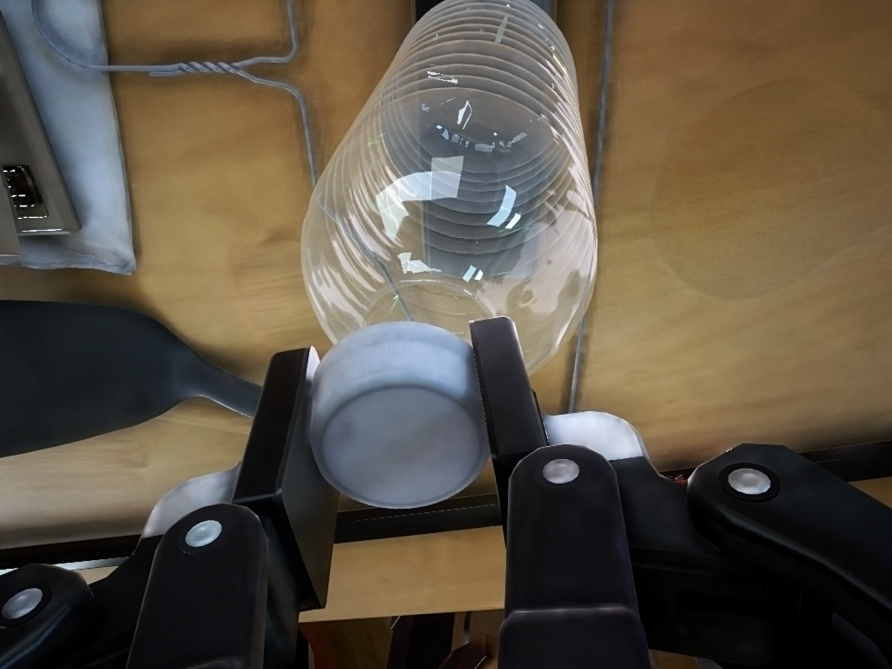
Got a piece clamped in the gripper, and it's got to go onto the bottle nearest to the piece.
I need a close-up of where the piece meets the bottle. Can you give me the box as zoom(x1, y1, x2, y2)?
zoom(210, 180, 570, 540)
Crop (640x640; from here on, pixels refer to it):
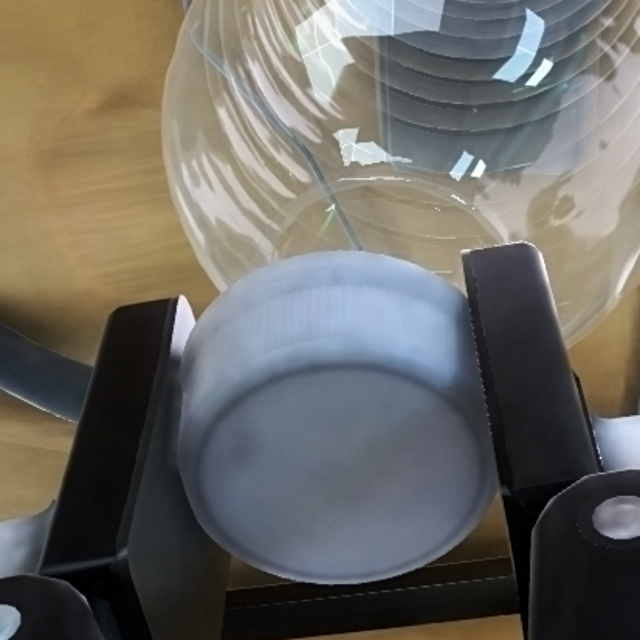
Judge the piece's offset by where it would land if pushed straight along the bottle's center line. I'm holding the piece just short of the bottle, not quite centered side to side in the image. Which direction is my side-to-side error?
Leftward.
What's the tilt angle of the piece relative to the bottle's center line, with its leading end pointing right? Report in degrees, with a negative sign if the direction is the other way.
-9
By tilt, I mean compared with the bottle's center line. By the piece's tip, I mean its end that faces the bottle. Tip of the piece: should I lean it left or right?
Right.
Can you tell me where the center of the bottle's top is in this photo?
x=388, y=308
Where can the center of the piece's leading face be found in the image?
x=341, y=382
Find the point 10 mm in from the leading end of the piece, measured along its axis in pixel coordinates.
x=343, y=458
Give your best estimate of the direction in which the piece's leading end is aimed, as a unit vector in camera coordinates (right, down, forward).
[-0.06, -0.57, 0.82]
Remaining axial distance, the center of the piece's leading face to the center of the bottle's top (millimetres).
12 mm
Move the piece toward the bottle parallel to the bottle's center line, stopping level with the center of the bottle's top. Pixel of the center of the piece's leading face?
x=360, y=303
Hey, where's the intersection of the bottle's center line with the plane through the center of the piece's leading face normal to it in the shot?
x=371, y=387
